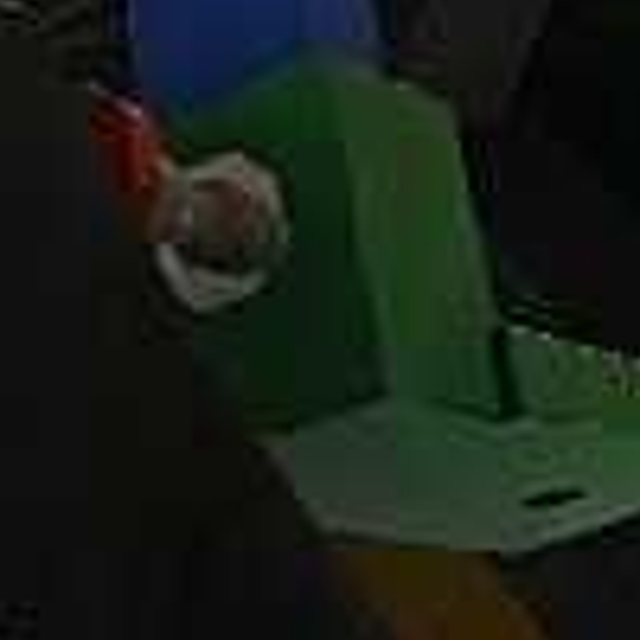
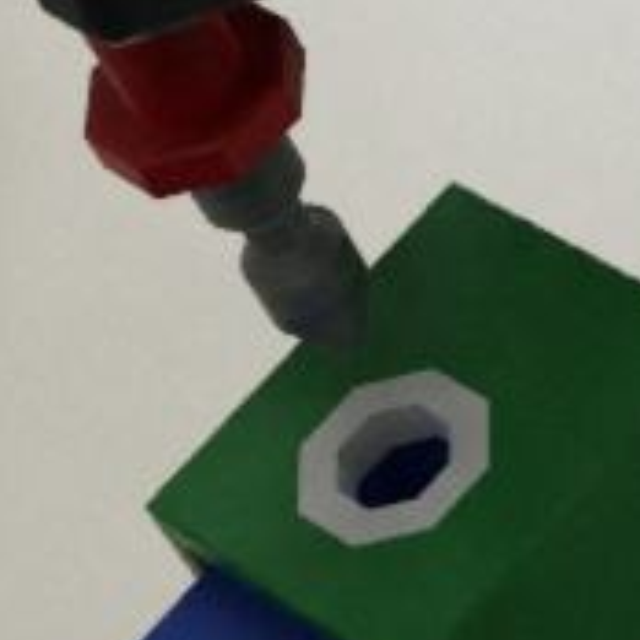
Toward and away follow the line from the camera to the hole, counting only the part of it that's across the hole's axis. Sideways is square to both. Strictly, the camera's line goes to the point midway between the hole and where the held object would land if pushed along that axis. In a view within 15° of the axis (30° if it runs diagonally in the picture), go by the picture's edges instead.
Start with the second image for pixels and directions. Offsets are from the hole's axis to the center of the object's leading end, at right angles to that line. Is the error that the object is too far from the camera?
Yes
